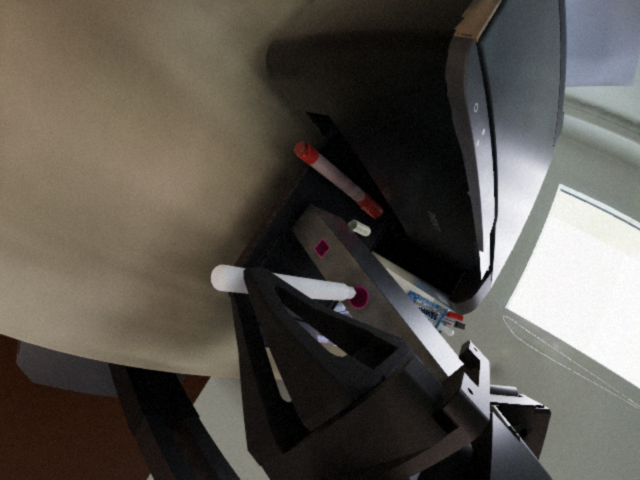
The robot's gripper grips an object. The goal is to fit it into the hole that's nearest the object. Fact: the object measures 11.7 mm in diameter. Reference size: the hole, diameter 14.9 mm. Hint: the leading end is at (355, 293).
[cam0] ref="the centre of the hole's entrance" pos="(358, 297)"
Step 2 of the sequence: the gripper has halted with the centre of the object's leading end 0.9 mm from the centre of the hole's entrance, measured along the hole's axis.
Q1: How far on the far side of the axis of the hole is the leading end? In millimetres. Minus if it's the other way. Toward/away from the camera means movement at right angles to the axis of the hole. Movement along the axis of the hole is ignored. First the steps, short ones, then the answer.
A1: Leading end at (355, 293), hole at (358, 297)
Gap along the axis ≈ 0.9 mm
Pushed straight in, it lands at (355, 293)
Its miss has a component of 3.1 px to the far side
Scale that way ≈ 1.18 px/mm
Offset = 3.1 / 1.18 = 2.6 mm
=> 2.6
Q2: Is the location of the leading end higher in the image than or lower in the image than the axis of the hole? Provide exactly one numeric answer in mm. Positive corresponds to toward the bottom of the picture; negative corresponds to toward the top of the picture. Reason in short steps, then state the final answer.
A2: Leading end at (355, 293), hole at (358, 297)
Gap along the axis ≈ 0.9 mm
Pushed straight in, it lands at (355, 293)
Its miss has a component of 3.8 px toward the top of the picture
Scale that way ≈ 1.37 px/mm
Offset = 3.8 / 1.37 = 2.8 mm
=> -2.8
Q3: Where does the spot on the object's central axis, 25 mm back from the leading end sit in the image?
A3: (335, 291)
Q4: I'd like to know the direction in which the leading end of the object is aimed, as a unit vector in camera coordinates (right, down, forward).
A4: [0.61, 0.19, 0.77]
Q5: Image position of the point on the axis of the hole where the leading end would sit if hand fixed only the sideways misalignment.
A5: (357, 297)
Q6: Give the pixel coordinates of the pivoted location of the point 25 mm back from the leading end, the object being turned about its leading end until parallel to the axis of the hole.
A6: (335, 291)
